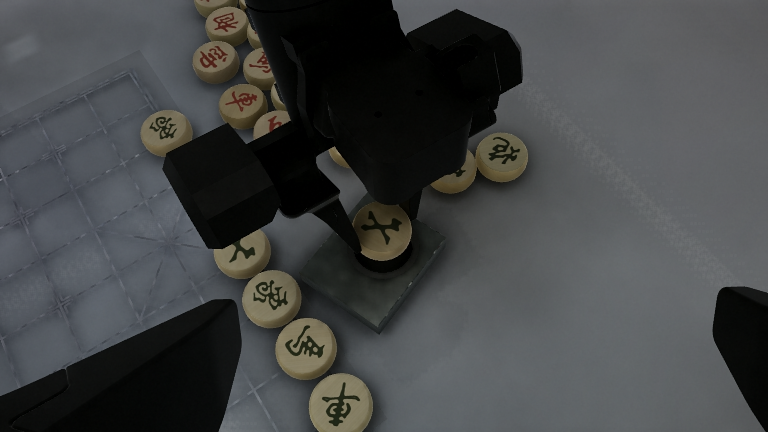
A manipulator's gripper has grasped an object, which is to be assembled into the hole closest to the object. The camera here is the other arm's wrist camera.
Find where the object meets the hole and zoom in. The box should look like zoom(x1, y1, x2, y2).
zoom(320, 190, 440, 310)
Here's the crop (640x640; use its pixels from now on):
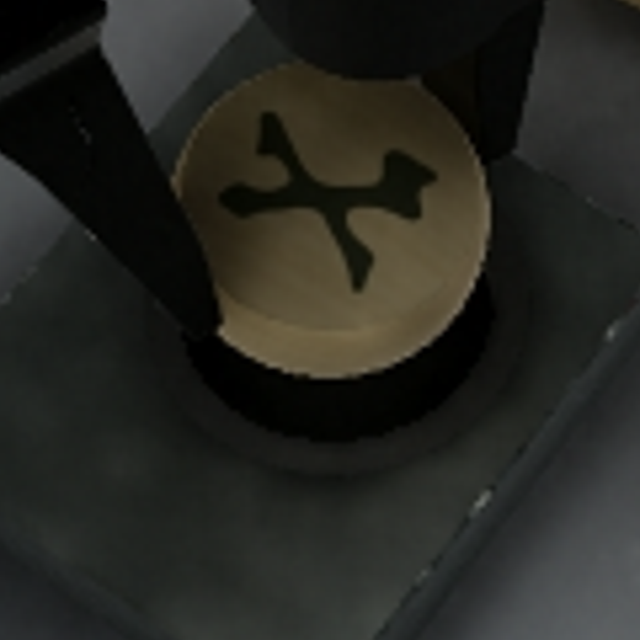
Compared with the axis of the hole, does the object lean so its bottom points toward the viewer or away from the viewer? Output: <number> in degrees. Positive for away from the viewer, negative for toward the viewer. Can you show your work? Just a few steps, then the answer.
Bottom at (327, 239)
10 mm back along its center line: (329, 205)
If it were straight, that would be at (322, 199)
The difference has a component of 6.8 px toward the viewer
At about 7.78 px/mm, that's 6.8 / 7.78 = 0.9 mm
Its top leans asin(0.9 / 10) = 5° that way, so its bottom points away from the viewer
So: 5
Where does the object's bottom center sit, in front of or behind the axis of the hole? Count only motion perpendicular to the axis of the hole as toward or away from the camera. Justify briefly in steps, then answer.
Bottom at (327, 239), hole at (335, 295)
Gap along the axis ≈ 17.9 mm
Pushed straight in, it lands at (334, 307)
Its miss has a component of 11.9 px toward the viewer
Scale that way ≈ 7.4 px/mm
Offset = 11.9 / 7.4 = 1.6 mm
So: In front
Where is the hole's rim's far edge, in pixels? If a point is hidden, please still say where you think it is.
(321, 156)
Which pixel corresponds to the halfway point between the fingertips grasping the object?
(339, 219)
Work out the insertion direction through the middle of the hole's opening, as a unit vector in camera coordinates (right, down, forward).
[0.04, 0.49, 0.87]
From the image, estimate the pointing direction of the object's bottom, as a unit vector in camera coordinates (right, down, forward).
[-0.03, 0.41, 0.91]
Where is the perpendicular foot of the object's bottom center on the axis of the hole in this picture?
(328, 227)
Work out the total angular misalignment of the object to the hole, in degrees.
6°
